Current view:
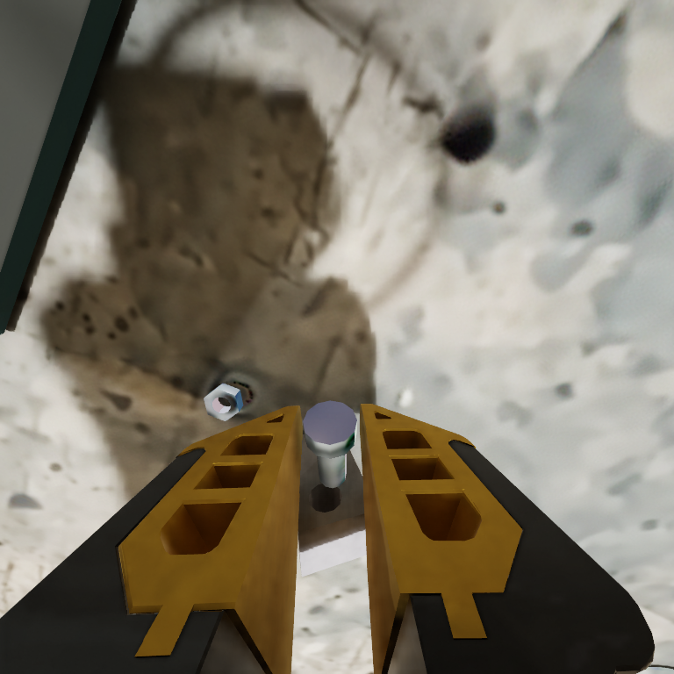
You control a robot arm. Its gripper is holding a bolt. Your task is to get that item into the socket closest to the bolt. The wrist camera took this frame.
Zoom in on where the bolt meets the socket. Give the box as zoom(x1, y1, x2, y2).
zoom(220, 330, 430, 540)
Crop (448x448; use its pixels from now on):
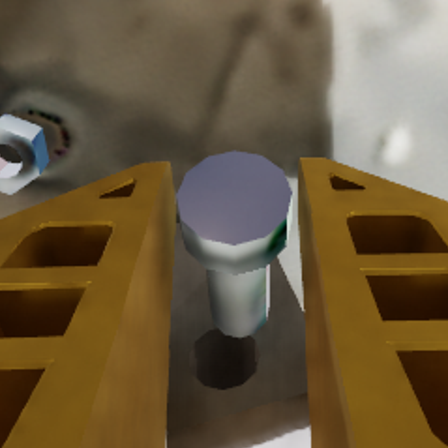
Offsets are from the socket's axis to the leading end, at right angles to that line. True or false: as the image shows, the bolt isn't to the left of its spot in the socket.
True
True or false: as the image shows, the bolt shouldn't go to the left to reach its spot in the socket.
False
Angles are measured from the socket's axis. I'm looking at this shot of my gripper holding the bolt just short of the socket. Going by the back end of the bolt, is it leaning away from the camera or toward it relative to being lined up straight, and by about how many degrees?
Toward the camera, 16.3°
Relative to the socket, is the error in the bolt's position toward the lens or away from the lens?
Away from the lens
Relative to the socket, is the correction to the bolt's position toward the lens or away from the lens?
Toward the lens
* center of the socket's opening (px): [224, 356]
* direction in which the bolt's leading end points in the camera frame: [0.02, 0.85, 0.52]
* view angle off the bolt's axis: 29.8 degrees
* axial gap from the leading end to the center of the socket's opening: 5.0 mm
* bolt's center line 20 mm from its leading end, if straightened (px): [236, 213]
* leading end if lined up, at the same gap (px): [223, 333]
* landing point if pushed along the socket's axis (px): [240, 329]
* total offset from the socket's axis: 6.3 mm
